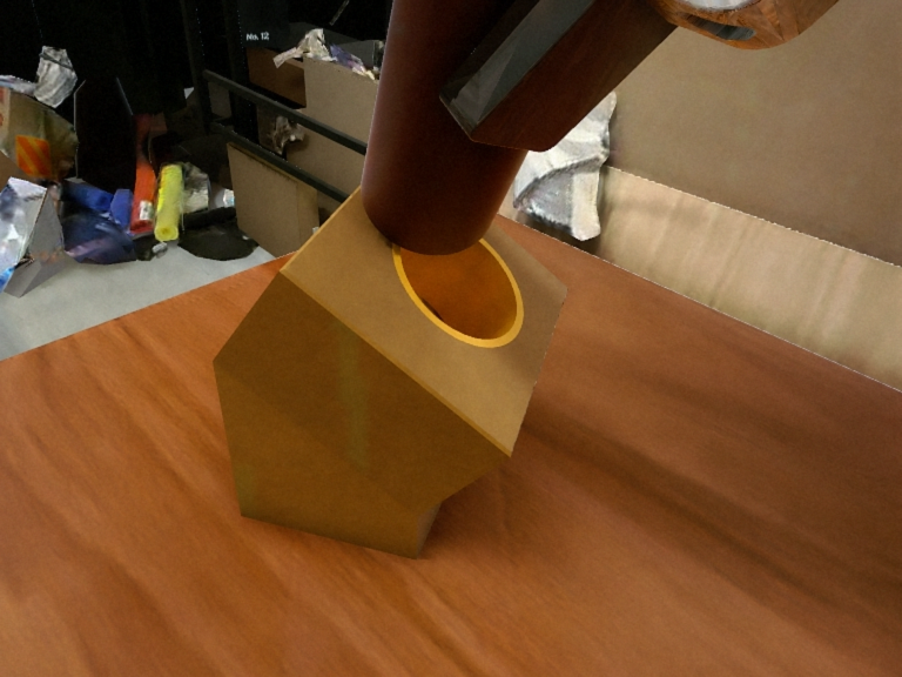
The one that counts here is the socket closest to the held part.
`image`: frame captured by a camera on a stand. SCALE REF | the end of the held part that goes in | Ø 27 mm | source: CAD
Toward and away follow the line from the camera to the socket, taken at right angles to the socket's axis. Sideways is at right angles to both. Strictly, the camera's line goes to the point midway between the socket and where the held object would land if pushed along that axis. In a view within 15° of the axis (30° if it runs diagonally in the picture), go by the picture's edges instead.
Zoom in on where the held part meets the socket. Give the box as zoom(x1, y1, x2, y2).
zoom(220, 0, 760, 540)
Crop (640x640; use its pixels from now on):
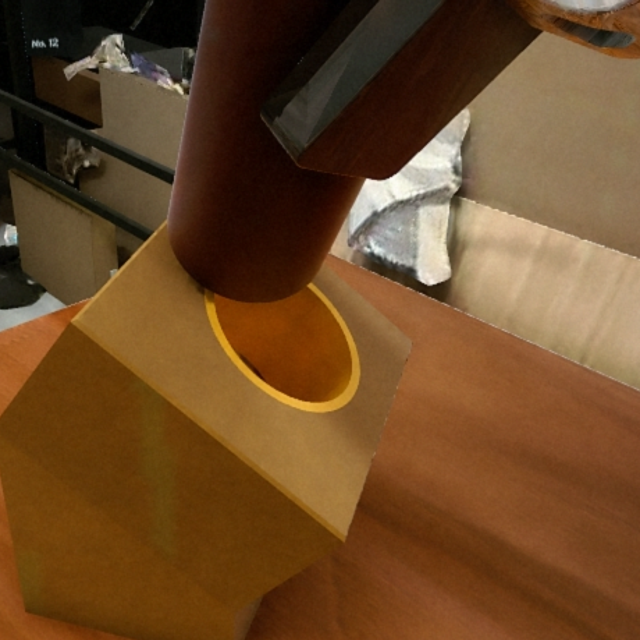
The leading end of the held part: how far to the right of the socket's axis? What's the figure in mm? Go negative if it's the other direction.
-15.9
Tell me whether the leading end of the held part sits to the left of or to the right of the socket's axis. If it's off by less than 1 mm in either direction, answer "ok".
Left
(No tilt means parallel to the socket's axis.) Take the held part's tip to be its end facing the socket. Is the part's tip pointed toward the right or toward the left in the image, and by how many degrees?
Toward the right, 11°
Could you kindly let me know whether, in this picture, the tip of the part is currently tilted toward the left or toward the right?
The tip is tilted toward the right.
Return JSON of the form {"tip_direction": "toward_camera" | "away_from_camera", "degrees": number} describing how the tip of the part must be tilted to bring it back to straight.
{"tip_direction": "toward_camera", "degrees": 25}
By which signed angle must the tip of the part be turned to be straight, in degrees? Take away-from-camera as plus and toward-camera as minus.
-25°
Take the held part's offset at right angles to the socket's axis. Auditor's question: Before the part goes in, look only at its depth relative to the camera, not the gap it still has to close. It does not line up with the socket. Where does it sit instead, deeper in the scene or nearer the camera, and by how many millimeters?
Deeper in the scene, 2.8 mm
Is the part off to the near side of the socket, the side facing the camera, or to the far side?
far
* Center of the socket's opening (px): (286, 329)
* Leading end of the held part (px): (248, 231)
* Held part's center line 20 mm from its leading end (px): (274, 155)
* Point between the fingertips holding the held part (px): (252, 50)
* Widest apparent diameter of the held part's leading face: 163 px
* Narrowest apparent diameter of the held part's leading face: 135 px
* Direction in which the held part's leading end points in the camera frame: [-0.22, 0.37, 0.90]
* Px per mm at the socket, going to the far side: 3.4
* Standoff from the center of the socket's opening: 7.0 mm
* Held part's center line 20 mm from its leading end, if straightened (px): (321, 147)
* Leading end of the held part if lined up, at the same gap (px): (310, 305)
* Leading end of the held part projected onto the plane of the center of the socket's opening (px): (225, 257)
